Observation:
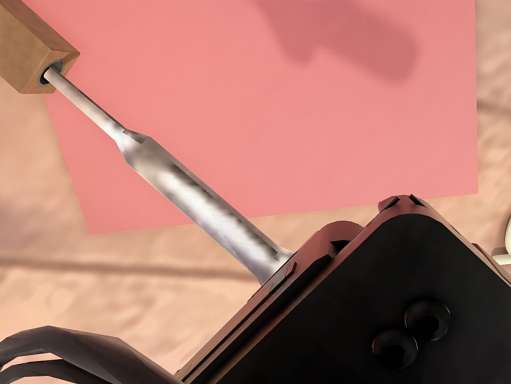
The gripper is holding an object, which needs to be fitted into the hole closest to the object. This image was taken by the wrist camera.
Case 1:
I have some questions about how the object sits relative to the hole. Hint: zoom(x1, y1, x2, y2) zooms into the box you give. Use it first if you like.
zoom(10, 30, 140, 160)
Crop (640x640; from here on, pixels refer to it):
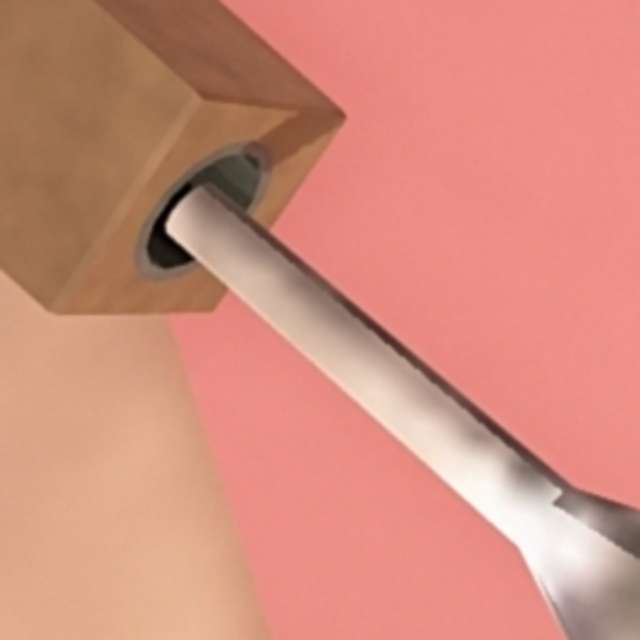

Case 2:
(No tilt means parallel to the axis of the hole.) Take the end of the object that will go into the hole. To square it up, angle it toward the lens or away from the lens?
Away from the lens

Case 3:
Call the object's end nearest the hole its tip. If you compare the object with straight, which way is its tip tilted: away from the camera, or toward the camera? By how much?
Toward the camera, 6 degrees

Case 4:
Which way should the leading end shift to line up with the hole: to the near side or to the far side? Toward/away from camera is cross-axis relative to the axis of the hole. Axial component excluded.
Far side

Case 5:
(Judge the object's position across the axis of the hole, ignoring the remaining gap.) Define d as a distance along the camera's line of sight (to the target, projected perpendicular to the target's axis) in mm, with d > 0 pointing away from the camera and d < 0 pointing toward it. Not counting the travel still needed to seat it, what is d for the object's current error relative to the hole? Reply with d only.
-3

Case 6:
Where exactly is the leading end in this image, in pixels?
(190, 208)

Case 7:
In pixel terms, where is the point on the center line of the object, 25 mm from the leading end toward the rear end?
(509, 484)

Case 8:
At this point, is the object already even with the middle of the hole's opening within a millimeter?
Yes

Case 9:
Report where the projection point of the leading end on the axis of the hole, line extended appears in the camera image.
(209, 215)

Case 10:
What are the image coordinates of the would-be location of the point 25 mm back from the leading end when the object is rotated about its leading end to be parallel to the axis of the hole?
(496, 481)

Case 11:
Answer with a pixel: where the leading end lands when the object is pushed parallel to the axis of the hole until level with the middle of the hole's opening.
(185, 203)
